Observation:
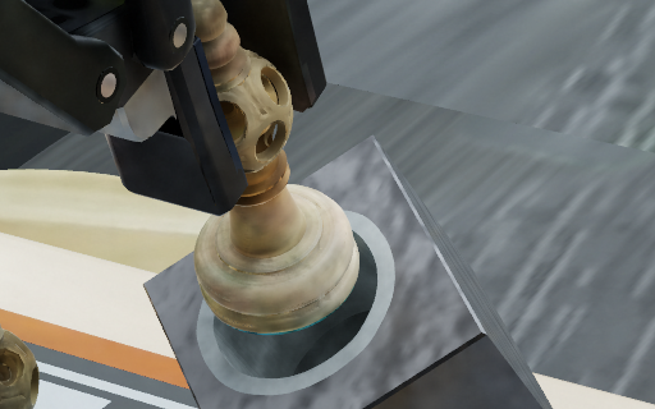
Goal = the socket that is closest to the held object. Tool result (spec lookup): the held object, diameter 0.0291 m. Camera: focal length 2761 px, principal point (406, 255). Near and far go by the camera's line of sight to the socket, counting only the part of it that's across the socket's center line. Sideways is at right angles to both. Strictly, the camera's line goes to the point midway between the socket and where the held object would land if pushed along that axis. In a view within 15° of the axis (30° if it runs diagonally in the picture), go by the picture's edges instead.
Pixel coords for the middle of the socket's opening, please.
(294, 299)
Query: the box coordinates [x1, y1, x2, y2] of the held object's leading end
[204, 217, 360, 338]
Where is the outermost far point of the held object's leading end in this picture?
(244, 230)
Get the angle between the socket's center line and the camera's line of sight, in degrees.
43°
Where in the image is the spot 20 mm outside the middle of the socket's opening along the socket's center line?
(245, 240)
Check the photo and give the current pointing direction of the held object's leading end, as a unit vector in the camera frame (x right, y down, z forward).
[0.17, 0.66, 0.73]
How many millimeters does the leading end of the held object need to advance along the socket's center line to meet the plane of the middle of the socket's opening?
5.4 mm
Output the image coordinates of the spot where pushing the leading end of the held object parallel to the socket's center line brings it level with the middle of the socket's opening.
(295, 292)
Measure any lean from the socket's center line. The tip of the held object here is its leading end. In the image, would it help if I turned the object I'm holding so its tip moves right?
Yes
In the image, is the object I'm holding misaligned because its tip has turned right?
No
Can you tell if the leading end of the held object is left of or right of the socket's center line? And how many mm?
Right, 1.0 mm
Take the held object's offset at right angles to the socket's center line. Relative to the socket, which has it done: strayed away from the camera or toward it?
away
